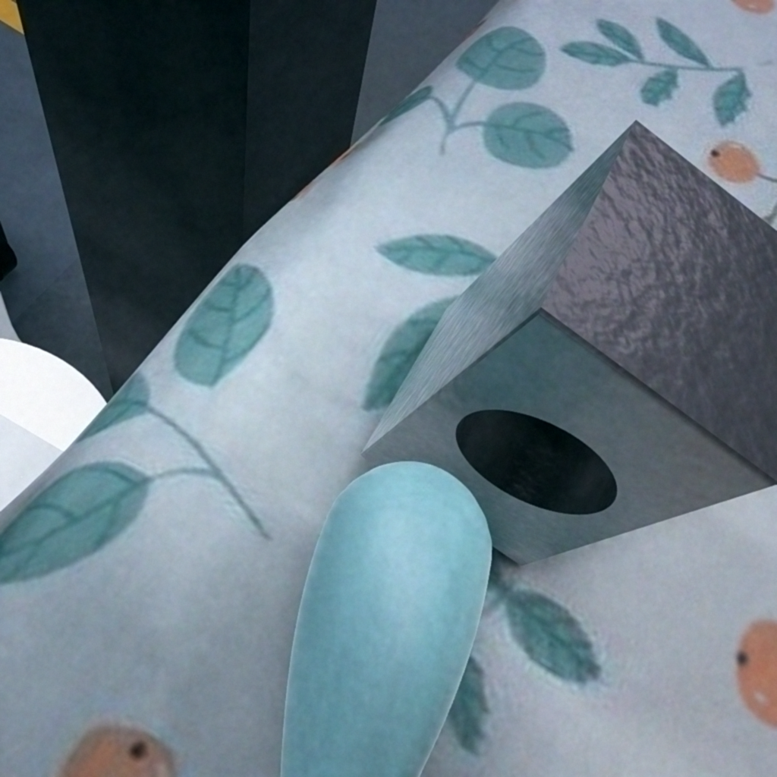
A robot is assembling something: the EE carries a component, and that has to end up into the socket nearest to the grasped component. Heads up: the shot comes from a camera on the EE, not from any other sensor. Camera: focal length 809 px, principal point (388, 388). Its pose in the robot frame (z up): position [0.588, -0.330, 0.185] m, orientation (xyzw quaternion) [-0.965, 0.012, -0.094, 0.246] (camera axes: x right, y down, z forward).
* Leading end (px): (427, 469)
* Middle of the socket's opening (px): (533, 464)
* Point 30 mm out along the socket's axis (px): (472, 599)
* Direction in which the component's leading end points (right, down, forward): [0.27, -0.84, 0.47]
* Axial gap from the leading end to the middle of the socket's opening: 9.4 mm
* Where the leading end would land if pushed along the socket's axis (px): (447, 432)
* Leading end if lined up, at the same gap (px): (515, 504)

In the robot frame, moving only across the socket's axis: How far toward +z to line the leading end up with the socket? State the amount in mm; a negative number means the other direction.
5.1

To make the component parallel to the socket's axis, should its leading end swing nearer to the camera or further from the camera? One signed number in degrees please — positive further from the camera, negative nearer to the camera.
3.6

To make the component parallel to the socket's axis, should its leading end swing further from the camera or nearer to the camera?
Further

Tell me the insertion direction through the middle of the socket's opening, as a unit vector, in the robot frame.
[0.52, 0.86, 0.00]

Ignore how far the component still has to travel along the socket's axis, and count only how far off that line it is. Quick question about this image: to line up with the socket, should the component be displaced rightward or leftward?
It should be displaced rightward.

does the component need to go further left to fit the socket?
no

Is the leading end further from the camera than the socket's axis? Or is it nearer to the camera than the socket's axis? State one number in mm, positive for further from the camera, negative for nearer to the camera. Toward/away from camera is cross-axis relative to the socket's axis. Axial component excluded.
3.8

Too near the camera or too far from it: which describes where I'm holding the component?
Too far from it.

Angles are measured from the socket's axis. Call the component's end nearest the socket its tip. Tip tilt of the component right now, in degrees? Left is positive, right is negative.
+11.4°

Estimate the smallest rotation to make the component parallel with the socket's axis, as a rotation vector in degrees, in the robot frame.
[-2, 1, -12]

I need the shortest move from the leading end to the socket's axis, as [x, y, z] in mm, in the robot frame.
[15.0, -9.0, 5.1]
